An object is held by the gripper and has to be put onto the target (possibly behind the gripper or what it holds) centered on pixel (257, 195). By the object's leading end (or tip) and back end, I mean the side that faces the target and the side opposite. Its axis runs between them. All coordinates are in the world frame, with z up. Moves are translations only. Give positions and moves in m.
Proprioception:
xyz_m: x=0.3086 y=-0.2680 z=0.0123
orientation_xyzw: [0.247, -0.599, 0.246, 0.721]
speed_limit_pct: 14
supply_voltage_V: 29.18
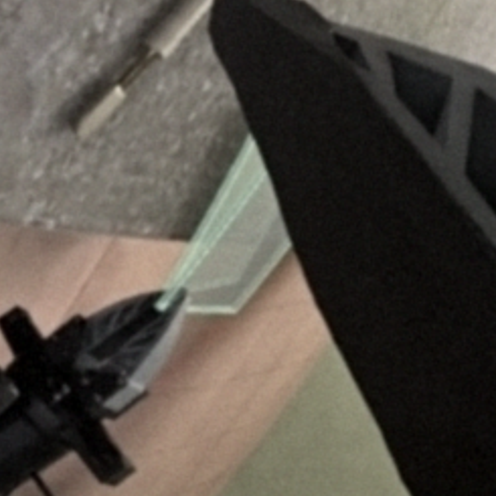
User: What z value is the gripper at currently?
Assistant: 0.0123
